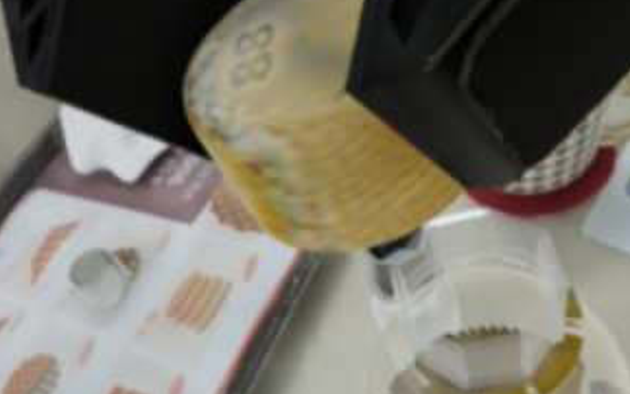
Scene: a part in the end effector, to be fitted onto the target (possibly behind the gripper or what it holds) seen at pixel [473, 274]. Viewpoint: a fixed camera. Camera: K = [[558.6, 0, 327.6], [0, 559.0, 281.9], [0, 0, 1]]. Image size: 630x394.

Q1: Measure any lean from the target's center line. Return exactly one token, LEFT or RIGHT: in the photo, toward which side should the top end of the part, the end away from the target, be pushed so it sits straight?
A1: RIGHT

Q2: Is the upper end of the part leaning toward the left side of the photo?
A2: Yes

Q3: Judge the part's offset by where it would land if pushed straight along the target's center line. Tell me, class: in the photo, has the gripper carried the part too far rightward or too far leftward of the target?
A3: It has carried it too far leftward.

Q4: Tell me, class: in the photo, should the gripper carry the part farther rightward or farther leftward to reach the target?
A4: It should carry it farther rightward.

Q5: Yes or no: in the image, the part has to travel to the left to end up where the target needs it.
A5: No

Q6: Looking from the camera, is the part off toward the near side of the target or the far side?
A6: Far side

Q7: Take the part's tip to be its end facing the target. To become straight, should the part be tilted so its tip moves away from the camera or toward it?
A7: It should be tilted so its tip moves away from the camera.

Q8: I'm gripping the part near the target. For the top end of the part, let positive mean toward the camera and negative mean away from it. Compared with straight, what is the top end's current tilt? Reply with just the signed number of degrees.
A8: -2.5

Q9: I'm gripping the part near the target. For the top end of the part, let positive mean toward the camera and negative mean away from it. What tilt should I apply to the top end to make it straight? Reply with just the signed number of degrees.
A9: 2.5
